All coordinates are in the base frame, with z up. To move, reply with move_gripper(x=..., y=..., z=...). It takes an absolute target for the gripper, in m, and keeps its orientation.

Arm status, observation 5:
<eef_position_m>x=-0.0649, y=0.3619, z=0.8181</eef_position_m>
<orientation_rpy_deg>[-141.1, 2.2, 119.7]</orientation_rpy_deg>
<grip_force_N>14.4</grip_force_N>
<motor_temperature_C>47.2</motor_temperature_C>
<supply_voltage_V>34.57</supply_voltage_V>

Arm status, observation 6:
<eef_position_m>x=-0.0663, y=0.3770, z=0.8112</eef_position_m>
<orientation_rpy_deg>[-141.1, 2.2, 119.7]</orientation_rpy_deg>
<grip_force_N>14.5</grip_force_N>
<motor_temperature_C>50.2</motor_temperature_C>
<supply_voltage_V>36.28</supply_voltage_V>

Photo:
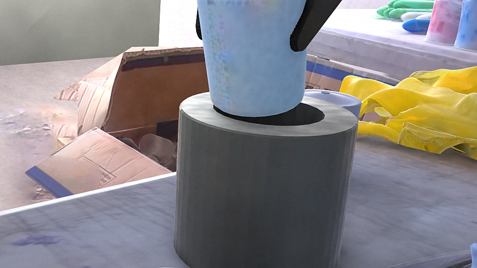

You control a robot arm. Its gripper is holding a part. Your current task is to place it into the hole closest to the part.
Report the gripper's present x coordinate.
-0.0663
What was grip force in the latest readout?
14.5 N
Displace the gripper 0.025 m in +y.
move_gripper(x=-0.0663, y=0.4020, z=0.8112)
